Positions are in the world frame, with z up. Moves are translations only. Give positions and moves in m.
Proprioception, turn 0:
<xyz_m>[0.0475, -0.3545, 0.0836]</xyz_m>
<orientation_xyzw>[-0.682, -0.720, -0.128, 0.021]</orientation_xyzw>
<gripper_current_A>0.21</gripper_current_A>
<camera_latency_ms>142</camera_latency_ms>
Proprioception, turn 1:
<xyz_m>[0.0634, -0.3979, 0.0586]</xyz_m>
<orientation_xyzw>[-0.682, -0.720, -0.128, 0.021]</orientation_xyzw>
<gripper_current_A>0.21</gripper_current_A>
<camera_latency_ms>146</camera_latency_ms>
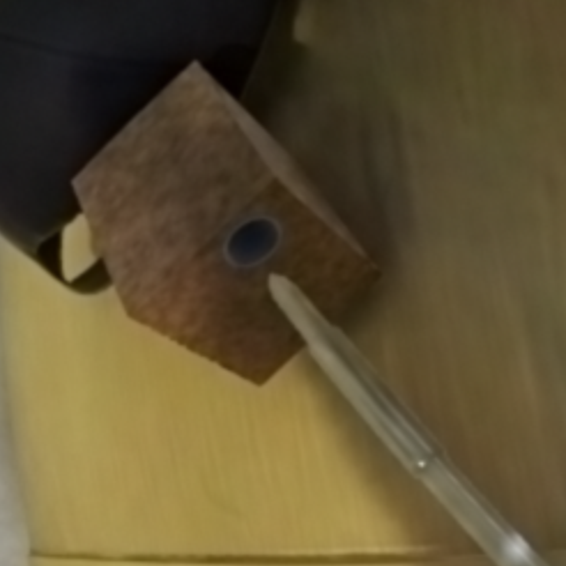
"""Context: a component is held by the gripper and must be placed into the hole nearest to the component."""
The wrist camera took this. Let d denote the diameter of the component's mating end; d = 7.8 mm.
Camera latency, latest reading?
146 ms
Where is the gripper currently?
[0.0634, -0.3979, 0.0586]
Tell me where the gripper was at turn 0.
[0.0475, -0.3545, 0.0836]
